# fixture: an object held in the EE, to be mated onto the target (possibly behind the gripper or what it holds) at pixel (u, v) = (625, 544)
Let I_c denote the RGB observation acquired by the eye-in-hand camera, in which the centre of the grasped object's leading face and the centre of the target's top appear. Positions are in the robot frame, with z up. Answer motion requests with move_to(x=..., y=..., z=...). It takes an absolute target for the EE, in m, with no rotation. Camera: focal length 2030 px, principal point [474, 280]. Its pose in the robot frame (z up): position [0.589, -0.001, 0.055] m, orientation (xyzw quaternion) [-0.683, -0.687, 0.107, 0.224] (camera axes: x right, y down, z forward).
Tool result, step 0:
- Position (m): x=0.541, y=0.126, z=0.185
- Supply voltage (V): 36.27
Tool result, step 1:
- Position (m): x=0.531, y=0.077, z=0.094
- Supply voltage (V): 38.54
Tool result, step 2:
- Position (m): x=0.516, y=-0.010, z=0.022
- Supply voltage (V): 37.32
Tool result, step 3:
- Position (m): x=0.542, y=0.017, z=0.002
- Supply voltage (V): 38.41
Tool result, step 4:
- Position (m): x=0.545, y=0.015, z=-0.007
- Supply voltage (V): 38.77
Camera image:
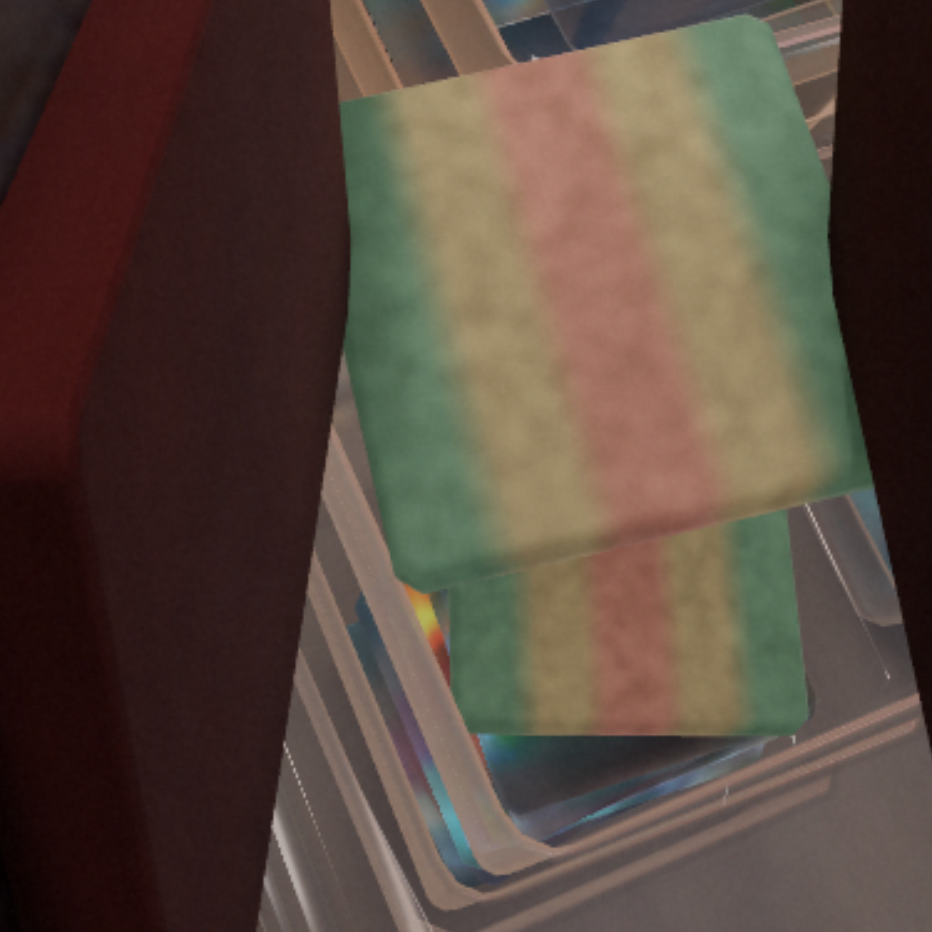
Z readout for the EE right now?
-0.007 m

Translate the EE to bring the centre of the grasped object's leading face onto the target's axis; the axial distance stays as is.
move_to(x=0.542, y=0.025, z=-0.007)
